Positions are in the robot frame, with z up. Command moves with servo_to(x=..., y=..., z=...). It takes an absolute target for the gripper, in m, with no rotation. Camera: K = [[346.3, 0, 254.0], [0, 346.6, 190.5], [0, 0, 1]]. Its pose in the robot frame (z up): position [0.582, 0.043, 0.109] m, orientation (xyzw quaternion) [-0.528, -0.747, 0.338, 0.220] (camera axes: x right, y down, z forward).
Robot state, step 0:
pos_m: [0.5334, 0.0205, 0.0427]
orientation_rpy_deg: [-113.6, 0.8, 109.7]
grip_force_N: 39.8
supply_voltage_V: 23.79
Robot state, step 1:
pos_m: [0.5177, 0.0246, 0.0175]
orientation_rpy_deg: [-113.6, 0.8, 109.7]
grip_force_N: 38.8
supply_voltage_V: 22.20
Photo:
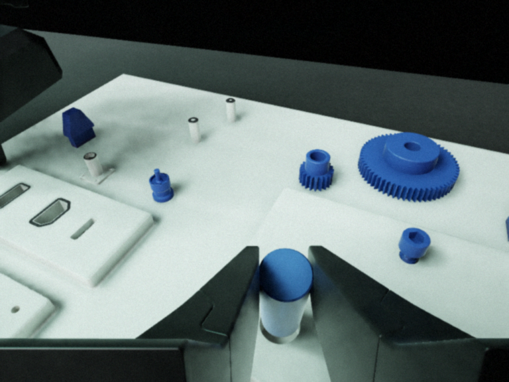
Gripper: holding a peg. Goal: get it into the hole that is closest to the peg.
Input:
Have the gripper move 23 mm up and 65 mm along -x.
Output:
servo_to(x=0.4527, y=0.0246, z=0.0405)
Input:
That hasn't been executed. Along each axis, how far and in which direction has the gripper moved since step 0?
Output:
[-0.0157, 0.0041, -0.0252]
